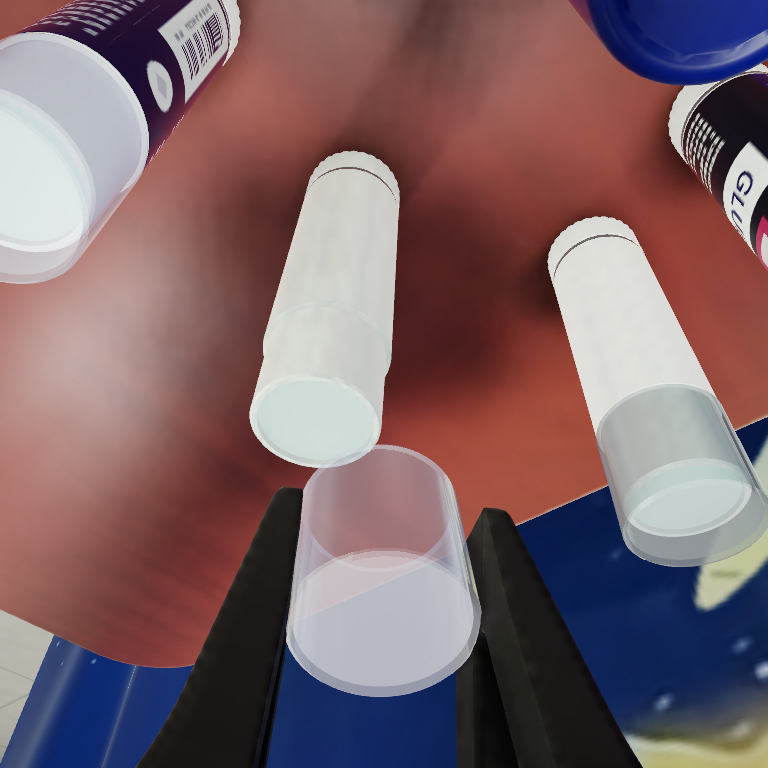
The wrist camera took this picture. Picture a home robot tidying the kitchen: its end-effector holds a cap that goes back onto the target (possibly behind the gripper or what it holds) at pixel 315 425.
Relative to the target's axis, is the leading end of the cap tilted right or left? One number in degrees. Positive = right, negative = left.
-2
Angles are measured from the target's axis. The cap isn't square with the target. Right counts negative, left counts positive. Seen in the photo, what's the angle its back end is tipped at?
-2°
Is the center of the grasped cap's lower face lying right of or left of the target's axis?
Right
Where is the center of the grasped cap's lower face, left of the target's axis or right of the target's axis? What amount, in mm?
Right, 11.9 mm
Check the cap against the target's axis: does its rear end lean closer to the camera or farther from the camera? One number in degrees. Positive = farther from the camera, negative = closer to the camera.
-16
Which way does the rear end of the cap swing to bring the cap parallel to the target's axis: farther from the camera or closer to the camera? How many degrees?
Farther, 16°
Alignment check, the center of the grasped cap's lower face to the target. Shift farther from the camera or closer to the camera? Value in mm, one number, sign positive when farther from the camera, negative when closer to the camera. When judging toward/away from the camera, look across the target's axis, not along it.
-4.3
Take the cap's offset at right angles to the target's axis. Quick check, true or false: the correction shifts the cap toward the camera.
True
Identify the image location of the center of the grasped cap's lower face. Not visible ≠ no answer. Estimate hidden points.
(378, 511)
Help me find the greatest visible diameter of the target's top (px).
132 px
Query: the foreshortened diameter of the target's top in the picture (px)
92 px
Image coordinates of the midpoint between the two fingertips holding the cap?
(388, 516)
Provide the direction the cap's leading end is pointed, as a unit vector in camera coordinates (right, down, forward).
[-0.03, -0.43, 0.90]
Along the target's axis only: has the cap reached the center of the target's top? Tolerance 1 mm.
No
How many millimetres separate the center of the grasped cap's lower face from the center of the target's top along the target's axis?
13.5 mm
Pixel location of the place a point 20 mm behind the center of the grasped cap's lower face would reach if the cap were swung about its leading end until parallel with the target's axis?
(372, 629)
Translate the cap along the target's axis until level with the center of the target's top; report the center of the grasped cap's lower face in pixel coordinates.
(382, 449)
